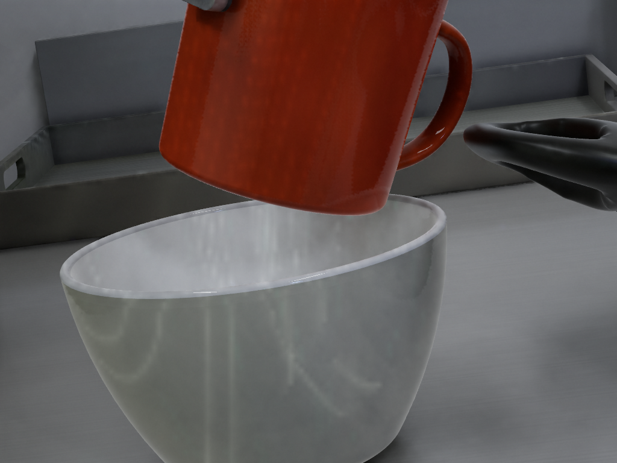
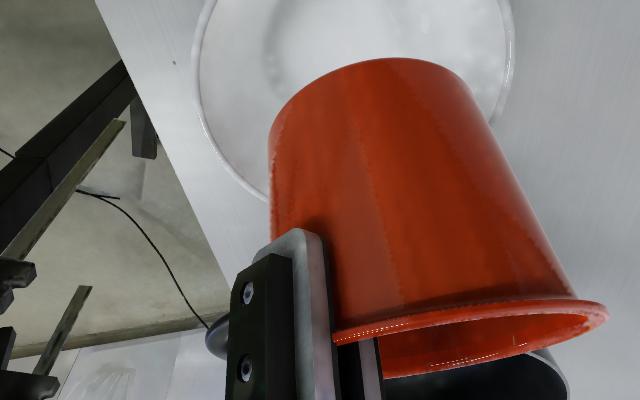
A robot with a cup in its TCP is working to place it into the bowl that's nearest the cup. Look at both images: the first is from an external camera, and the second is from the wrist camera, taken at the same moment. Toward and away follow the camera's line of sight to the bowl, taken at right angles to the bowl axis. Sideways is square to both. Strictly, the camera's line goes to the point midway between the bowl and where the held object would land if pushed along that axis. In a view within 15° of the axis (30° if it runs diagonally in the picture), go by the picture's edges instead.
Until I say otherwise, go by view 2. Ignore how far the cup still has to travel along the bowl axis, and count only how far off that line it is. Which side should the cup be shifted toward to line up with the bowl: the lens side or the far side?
the lens side
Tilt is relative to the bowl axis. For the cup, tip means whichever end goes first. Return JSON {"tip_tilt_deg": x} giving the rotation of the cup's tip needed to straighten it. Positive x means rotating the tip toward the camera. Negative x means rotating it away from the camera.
{"tip_tilt_deg": -21}
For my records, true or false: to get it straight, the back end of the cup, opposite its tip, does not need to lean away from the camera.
True
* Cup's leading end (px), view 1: [271, 180]
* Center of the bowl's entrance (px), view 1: [252, 237]
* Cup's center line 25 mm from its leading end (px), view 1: [289, 108]
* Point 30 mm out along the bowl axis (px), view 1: [239, 150]
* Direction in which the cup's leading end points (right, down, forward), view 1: [-0.24, 0.94, 0.23]
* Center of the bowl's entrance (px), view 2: [354, 99]
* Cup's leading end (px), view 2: [369, 138]
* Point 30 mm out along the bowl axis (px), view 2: [367, 132]
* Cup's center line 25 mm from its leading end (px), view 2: [382, 193]
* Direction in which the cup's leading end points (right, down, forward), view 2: [-0.12, -0.85, 0.52]
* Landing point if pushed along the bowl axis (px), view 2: [361, 118]
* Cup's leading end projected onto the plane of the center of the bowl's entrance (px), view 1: [279, 233]
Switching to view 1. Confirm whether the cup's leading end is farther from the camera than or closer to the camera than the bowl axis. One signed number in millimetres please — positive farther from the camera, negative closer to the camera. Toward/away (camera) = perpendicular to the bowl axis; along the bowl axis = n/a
1.1
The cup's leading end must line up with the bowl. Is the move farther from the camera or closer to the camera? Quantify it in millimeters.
1.1 mm closer
